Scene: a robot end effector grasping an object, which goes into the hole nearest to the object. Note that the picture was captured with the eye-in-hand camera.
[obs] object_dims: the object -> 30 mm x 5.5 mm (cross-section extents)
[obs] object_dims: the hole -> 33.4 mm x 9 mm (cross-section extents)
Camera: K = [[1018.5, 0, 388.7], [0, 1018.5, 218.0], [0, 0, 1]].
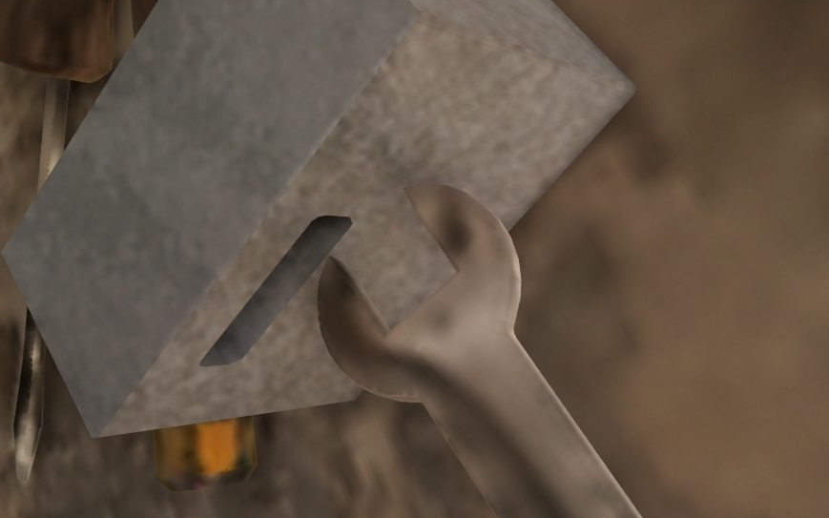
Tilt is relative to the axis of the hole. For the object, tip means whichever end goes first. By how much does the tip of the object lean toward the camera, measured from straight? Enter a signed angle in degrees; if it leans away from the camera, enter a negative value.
-4.4°

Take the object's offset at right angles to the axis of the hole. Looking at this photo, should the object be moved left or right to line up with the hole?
It should be moved left.

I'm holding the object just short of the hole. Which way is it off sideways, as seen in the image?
Right.

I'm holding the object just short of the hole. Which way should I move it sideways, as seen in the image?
Left.

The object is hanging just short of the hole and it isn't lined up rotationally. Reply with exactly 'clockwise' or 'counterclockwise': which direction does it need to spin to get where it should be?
counterclockwise

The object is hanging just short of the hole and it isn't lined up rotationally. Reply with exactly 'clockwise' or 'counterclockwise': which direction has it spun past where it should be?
clockwise

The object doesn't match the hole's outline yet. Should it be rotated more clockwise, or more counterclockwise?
It should be rotated more counterclockwise.

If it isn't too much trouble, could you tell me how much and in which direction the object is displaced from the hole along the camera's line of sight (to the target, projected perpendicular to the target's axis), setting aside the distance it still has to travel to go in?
6 mm toward the camera
